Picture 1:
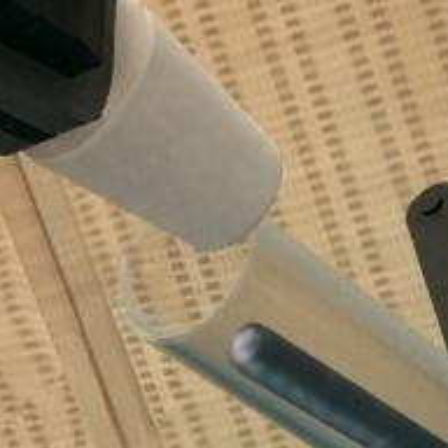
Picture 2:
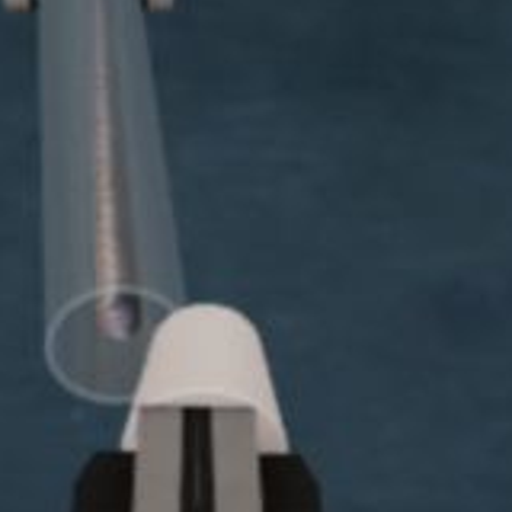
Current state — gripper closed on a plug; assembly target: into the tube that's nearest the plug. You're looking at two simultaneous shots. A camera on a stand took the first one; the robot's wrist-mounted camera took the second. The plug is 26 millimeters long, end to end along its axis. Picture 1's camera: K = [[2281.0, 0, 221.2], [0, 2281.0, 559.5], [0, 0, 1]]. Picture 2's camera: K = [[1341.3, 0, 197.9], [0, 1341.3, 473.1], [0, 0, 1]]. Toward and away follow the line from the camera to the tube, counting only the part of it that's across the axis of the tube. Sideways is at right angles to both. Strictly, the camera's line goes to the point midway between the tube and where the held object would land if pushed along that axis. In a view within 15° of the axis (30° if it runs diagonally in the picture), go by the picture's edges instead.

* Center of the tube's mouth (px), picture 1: [181, 262]
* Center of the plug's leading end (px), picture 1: [236, 197]
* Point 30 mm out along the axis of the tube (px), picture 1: [19, 145]
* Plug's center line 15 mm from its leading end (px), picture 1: [148, 130]
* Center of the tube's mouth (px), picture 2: [119, 348]
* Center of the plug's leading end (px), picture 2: [206, 349]
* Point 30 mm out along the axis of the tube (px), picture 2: [133, 493]
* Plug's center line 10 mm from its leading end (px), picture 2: [205, 389]
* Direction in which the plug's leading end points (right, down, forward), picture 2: [0.01, -0.61, 0.79]
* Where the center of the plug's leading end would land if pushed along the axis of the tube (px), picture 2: [202, 326]
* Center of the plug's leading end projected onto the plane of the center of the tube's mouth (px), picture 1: [263, 218]
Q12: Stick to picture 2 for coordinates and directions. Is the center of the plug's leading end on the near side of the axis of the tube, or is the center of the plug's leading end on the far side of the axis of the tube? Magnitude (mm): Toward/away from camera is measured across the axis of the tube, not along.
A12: Near side, 2.0 mm
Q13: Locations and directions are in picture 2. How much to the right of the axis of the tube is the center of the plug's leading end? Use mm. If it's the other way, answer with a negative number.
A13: 12.1
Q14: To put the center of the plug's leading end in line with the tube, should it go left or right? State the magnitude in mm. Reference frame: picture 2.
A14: Left, 12.1 mm
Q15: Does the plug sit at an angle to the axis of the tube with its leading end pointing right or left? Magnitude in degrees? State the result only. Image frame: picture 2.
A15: Right, 6 degrees
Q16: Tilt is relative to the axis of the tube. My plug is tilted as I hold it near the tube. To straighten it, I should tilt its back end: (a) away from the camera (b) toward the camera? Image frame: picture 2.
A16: a
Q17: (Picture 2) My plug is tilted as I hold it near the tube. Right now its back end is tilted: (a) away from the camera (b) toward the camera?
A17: b
